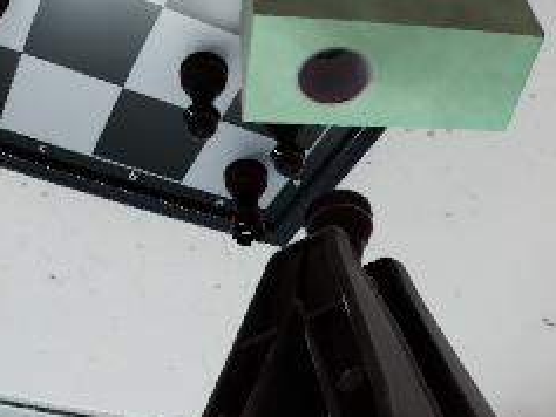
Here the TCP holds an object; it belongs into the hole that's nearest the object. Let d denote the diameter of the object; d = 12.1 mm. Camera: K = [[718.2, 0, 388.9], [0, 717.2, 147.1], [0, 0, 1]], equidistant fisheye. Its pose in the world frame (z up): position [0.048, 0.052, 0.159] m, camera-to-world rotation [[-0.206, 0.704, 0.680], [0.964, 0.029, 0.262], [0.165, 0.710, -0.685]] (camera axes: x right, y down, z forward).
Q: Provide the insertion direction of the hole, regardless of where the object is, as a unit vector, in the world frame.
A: [0.00, 0.00, -1.00]
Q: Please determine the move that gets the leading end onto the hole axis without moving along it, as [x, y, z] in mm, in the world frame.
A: [-10.1, 0.7, 0.0]
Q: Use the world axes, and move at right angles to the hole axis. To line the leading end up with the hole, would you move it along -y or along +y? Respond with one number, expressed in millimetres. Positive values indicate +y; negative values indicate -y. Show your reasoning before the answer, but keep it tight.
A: Move right ≈ 3.3 mm, along [-0.26, 0.96, 0.00]
Move to the far side ≈ -9.6 mm, along [0.96, 0.26, 0.00]
y: 3.3 × 0.96 + -9.6 × 0.26 = 0.7 mm
=> 0.7
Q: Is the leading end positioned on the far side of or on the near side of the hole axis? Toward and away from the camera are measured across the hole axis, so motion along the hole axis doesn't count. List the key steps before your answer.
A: Leading end at (336, 211), hole at (333, 77)
Gap along the axis ≈ 24.0 mm
Pushed straight in, it lands at (322, 117)
Its miss has a component of 37.2 px to the far side
Scale that way ≈ 3.89 px/mm
Offset = 37.2 / 3.89 = 9.6 mm
=> far side
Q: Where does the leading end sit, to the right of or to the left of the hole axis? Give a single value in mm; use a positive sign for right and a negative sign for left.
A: -3.3
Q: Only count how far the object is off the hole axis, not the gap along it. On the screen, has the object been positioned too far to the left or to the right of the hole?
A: It has been positioned too far to the left.
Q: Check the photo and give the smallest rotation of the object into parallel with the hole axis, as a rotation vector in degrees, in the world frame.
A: [1, 2, 0]
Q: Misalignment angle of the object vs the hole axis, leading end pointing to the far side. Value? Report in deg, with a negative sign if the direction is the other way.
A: 1
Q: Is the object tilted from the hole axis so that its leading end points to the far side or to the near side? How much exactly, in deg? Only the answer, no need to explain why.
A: 1 deg to the far side
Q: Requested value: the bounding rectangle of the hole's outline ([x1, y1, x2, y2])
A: [298, 49, 368, 104]
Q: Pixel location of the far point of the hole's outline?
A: (337, 103)
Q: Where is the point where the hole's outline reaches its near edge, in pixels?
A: (329, 49)
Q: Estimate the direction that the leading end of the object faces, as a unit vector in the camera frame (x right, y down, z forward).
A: [-0.19, -0.69, 0.70]
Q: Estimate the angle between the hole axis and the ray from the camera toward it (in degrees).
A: 40
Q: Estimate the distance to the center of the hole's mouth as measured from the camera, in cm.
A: 13.4 cm
